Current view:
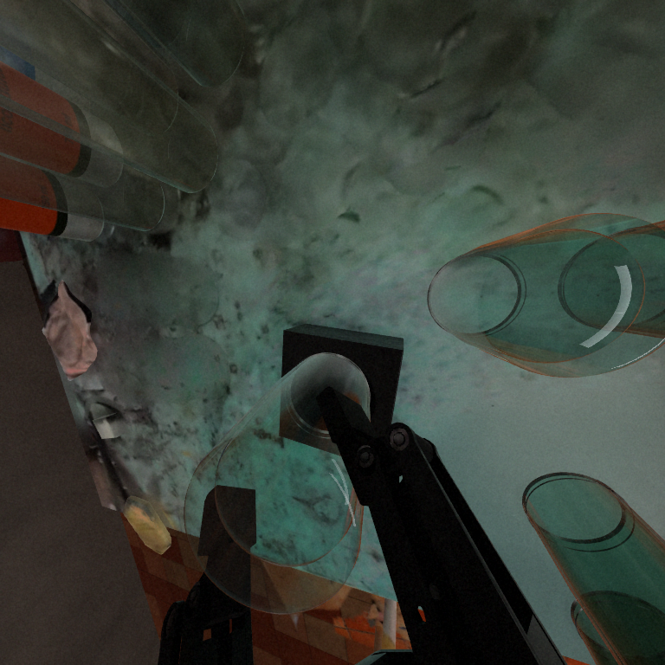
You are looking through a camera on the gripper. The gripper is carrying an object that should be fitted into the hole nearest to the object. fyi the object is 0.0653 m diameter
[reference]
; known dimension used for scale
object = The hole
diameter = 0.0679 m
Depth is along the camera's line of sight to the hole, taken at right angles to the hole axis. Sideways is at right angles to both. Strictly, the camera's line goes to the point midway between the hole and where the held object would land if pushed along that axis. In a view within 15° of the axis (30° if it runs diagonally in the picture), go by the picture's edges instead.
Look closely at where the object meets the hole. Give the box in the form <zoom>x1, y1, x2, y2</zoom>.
<zoom>80, 250, 410, 580</zoom>
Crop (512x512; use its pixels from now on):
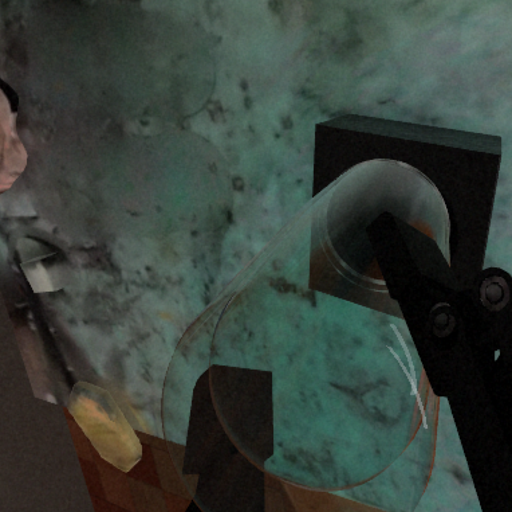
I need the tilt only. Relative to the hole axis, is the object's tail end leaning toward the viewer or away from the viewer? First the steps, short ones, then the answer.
If it were straight, the object would be seen about 32° from end-on
It's seen about 21° from end-on
Its tail end leans 32 - 21 = 11° toward the viewer, so its leading end points away from the viewer
Answer: toward
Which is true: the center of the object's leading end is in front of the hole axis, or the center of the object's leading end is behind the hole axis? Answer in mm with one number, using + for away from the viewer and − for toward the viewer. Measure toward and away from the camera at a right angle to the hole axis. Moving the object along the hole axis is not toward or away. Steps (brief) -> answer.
Leading end at (384, 221), hole at (393, 227)
Gap along the axis ≈ 7.5 mm
Pushed straight in, it lands at (388, 215)
Its miss has a component of 7.1 px toward the viewer
Scale that way ≈ 1.65 px/mm
Offset = 7.1 / 1.65 = 4.3 mm
Answer: -4.3
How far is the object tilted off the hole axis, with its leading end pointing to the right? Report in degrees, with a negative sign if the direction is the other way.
-5
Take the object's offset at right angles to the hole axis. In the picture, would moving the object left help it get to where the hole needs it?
No
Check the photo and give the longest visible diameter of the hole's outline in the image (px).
131 px
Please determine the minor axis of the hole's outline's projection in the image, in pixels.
111 px
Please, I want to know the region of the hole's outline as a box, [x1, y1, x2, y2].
[335, 166, 457, 286]
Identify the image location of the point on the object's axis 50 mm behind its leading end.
(362, 269)
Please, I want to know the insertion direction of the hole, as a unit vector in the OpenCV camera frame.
[0.31, -0.17, 0.93]
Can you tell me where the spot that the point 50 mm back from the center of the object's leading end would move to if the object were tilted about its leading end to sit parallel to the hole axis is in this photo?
(339, 282)
